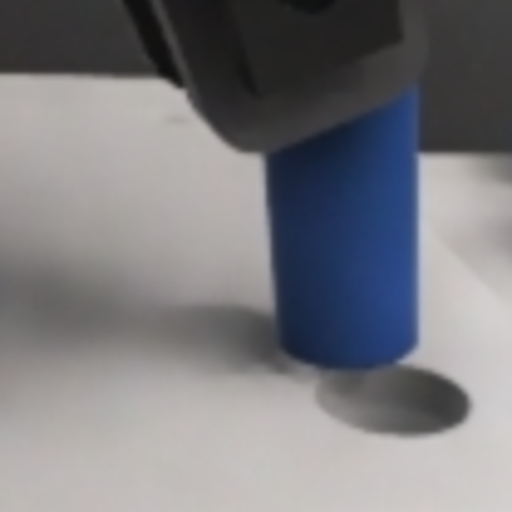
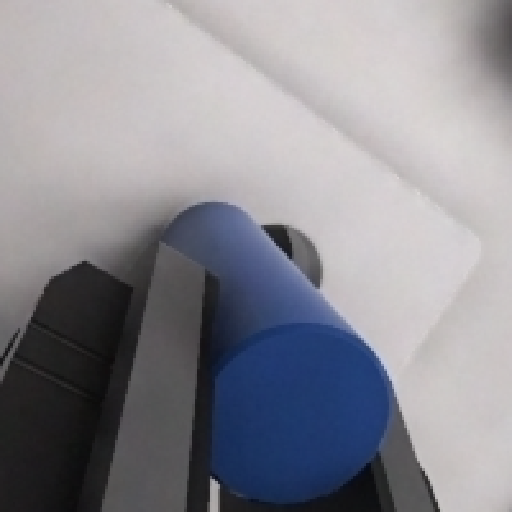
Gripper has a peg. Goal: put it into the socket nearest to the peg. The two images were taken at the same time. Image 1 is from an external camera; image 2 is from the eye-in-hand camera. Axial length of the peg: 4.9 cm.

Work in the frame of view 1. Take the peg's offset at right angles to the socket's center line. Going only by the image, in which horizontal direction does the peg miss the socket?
Leftward
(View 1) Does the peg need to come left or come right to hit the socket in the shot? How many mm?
Right, 5.4 mm
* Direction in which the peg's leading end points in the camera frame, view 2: [-0.14, -0.33, 0.93]
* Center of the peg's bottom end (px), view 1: [348, 342]
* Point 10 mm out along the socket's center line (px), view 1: [400, 311]
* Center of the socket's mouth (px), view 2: [270, 278]
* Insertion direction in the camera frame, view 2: [-0.23, -0.29, 0.93]
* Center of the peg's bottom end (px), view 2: [212, 254]
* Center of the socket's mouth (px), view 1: [392, 396]
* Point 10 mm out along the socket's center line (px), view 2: [291, 296]
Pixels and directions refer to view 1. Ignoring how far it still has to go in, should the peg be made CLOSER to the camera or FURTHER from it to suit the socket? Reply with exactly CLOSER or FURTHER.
CLOSER
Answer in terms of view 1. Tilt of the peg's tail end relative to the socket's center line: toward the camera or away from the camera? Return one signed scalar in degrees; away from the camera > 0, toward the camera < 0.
+1
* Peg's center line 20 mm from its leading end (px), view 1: [341, 163]
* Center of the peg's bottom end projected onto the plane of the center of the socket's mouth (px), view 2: [210, 252]
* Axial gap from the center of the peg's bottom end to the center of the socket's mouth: 1.5 mm
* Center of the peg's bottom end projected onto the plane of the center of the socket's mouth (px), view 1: [347, 354]
